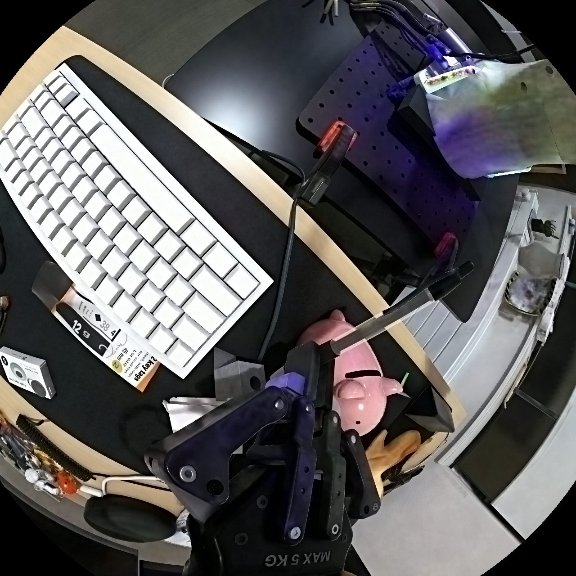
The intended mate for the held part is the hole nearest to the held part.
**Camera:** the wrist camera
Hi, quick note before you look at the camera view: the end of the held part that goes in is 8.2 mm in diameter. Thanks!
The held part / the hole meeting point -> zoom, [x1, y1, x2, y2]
[210, 330, 310, 430]
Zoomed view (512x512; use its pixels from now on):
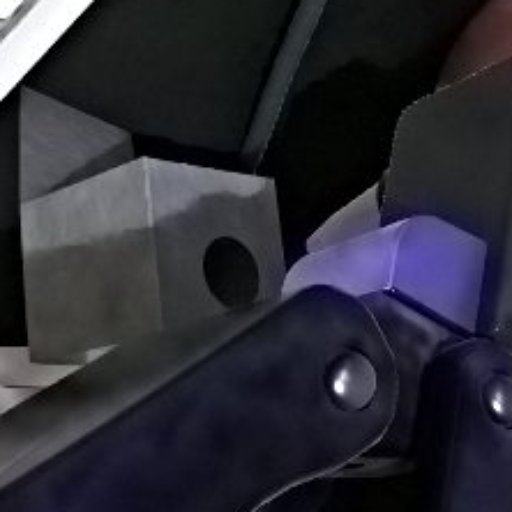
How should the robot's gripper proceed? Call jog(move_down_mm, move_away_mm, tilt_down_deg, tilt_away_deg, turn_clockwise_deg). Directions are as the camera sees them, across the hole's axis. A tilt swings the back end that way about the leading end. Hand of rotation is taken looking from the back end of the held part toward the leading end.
jog(-0.2, -2.4, 5, 2, 0)
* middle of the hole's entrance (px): [231, 272]
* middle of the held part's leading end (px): [315, 248]
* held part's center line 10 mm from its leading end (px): [366, 225]
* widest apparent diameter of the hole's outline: 75 px
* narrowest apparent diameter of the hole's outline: 53 px
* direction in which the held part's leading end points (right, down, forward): [-0.71, 0.53, 0.47]
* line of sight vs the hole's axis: 45.0°
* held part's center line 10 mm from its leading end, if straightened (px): [370, 231]
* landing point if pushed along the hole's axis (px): [243, 270]
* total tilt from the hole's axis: 5.2°
